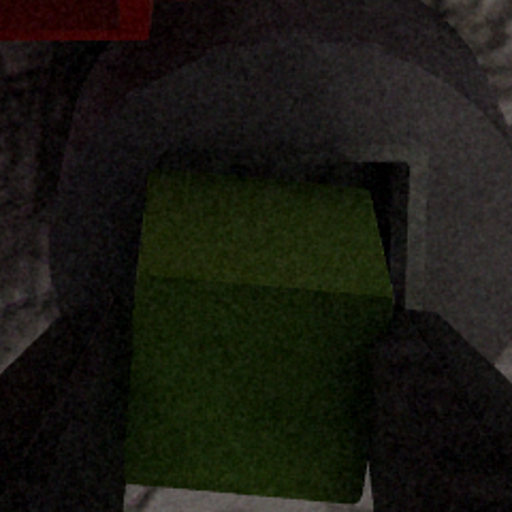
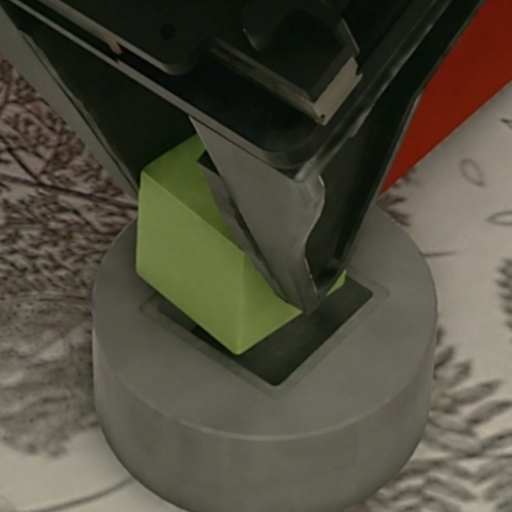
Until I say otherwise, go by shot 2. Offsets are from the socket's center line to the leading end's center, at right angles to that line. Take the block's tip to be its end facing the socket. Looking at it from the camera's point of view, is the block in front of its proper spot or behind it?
behind

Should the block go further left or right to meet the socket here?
right

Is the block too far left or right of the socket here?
left

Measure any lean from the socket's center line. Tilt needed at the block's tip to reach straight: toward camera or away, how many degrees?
Away, 3°

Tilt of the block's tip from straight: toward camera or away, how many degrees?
Toward, 3°

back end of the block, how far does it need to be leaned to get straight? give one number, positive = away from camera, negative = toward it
-3°

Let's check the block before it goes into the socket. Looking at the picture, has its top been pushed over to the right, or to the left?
Right

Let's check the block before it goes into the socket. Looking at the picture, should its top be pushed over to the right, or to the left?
Left

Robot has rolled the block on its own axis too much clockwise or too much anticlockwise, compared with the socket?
clockwise

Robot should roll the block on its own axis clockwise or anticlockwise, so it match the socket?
anticlockwise

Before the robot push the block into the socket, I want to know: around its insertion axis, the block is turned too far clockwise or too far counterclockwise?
Too far clockwise

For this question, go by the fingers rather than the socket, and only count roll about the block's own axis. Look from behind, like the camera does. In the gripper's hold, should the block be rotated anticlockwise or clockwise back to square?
It should be rotated anticlockwise by 6 degrees.

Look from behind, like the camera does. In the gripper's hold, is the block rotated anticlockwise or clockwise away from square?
It's rotated clockwise by 6 degrees.

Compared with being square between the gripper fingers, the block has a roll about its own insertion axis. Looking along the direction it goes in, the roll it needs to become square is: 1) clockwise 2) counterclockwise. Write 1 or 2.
2
